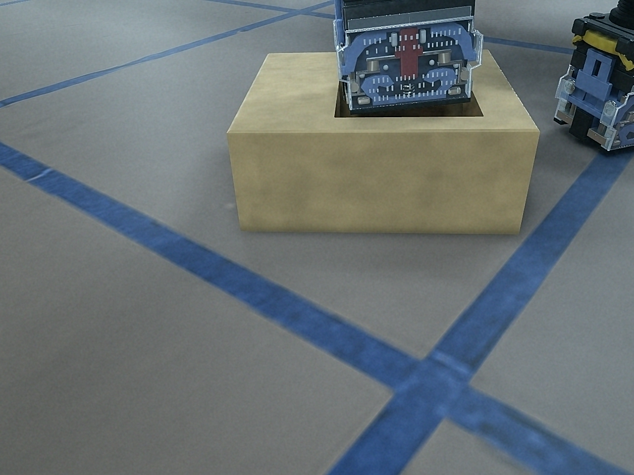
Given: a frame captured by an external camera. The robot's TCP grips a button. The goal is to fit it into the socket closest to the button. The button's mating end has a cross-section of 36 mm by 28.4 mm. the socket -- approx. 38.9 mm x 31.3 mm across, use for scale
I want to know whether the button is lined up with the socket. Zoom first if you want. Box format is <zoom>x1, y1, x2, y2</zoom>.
<zoom>260, 0, 560, 300</zoom>
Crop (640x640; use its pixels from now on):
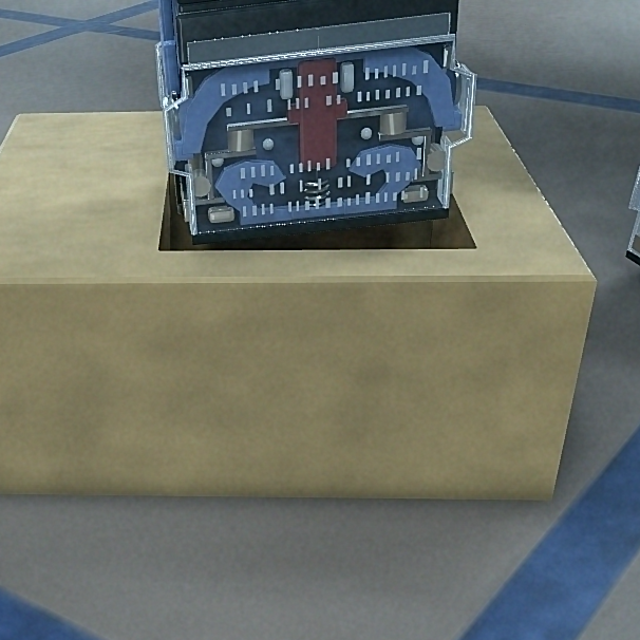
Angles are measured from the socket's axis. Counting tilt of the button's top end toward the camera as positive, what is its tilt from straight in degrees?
2°
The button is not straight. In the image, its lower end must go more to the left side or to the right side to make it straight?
left
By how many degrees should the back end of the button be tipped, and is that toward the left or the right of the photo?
4°, toward the right.
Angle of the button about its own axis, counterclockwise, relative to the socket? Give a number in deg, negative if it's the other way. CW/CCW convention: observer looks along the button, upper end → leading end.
5
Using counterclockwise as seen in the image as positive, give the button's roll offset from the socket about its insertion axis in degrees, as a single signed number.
5
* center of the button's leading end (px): (304, 190)
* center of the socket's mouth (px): (308, 204)
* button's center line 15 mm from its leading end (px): (302, 75)
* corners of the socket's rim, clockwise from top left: (169, 168), (439, 164), (477, 248), (157, 251)
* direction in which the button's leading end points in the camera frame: [0.11, 0.80, 0.59]
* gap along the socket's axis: 2.0 mm
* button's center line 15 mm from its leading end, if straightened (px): (310, 74)
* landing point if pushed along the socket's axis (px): (303, 205)
